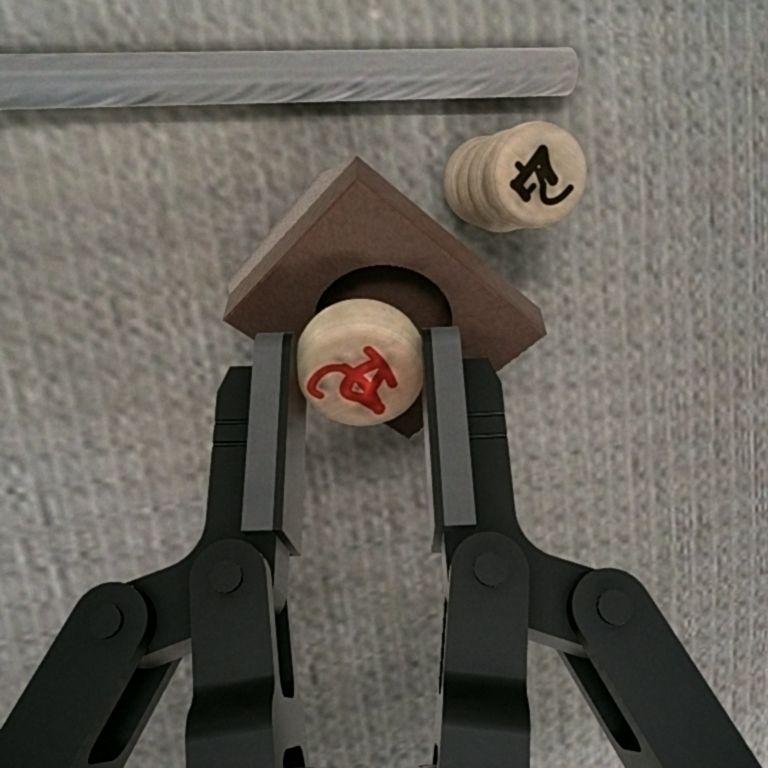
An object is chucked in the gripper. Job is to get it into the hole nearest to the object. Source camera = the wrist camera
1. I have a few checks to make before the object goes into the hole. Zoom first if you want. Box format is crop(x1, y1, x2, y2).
crop(140, 90, 510, 460)
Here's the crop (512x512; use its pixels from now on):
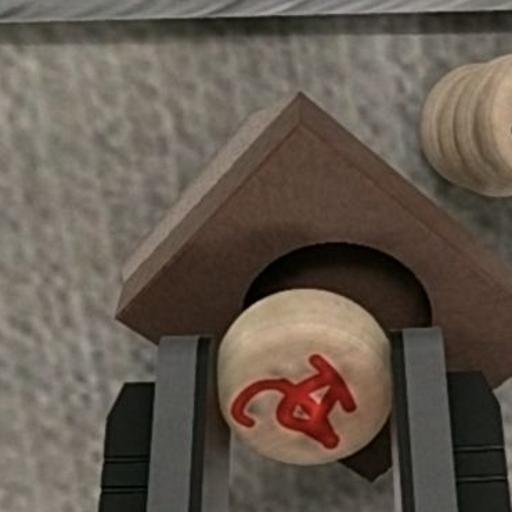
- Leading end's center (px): (306, 356)
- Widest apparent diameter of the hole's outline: 191 px
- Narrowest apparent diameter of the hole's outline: 153 px
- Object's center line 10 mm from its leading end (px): (305, 397)
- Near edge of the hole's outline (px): (339, 242)
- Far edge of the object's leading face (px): (306, 421)
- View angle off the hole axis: 37.2°
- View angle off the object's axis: 34.1°
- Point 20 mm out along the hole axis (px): (336, 407)
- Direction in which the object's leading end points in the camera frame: [0.00, -0.60, 0.80]
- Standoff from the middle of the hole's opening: 15.5 mm
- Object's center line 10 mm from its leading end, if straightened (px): (305, 402)
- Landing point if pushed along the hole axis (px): (309, 293)
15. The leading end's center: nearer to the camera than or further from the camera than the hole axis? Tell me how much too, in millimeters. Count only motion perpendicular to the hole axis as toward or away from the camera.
Nearer, 5.8 mm
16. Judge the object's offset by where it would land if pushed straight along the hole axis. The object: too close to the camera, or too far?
Too close
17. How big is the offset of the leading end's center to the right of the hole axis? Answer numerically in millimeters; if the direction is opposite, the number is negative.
-4.4
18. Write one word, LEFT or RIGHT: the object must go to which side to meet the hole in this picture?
RIGHT
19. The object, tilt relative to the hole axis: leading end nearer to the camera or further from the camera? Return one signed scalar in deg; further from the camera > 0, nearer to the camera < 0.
4.9
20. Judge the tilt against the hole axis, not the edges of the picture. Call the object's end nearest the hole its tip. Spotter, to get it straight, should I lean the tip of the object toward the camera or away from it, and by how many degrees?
Toward the camera, 4.9°
